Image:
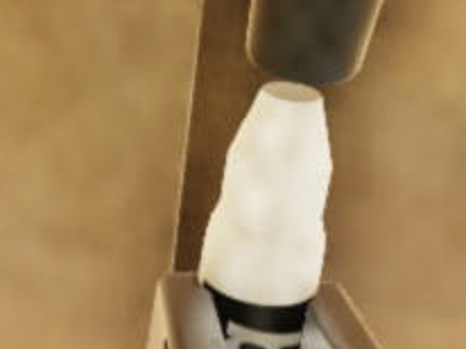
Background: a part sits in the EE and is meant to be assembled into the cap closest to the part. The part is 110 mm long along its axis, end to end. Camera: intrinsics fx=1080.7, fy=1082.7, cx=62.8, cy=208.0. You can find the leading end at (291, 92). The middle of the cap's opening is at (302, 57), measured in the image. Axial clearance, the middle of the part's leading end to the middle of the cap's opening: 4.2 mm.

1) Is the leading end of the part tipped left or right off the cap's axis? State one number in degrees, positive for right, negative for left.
-2
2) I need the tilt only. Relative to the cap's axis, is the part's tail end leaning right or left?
right
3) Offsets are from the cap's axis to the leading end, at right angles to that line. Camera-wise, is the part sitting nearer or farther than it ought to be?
nearer
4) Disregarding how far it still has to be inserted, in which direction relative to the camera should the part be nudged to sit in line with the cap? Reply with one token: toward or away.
away
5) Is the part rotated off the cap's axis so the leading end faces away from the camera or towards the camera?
away
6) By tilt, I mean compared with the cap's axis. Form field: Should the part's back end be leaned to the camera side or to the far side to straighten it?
The back end should be leaned 8° to the far side.
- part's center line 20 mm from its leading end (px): (267, 223)
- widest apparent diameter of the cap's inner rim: 110 px
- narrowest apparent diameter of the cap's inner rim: 45 px
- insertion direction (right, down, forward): [0.08, -0.82, -0.56]
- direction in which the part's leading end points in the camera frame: [0.08, -0.90, -0.44]
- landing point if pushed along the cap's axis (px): (298, 64)
